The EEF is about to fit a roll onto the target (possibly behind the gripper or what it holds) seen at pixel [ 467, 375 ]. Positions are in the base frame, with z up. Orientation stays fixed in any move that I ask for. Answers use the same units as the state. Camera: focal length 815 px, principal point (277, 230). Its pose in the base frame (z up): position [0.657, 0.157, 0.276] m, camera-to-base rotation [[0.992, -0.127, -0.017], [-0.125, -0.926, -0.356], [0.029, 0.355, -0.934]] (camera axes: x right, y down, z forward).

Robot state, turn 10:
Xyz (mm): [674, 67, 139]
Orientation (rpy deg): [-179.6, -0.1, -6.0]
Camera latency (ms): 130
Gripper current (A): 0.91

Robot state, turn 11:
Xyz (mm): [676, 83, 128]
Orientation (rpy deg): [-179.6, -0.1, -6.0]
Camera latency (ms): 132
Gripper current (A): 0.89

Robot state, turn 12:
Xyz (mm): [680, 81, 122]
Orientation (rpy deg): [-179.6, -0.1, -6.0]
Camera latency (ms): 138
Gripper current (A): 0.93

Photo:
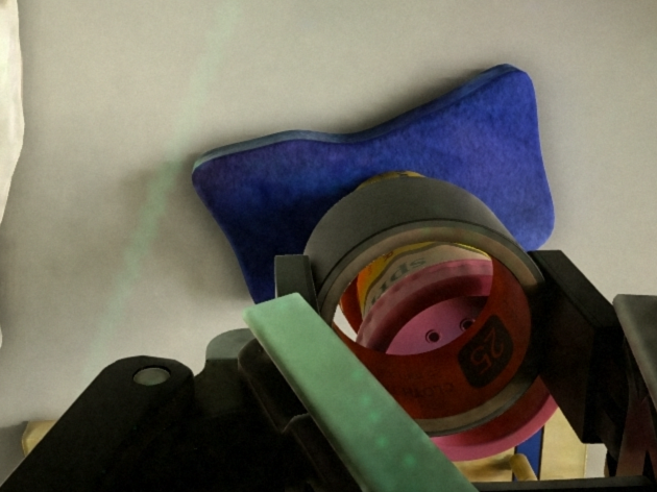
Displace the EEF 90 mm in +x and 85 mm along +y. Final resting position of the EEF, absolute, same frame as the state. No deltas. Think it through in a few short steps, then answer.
Now at [680, 81, 122]
Move by [90, 85, 0]
x: 680 + 90 = 770
y: 81 + 85 = 166
z: 122 + 0 = 122
=> [770, 166, 122]
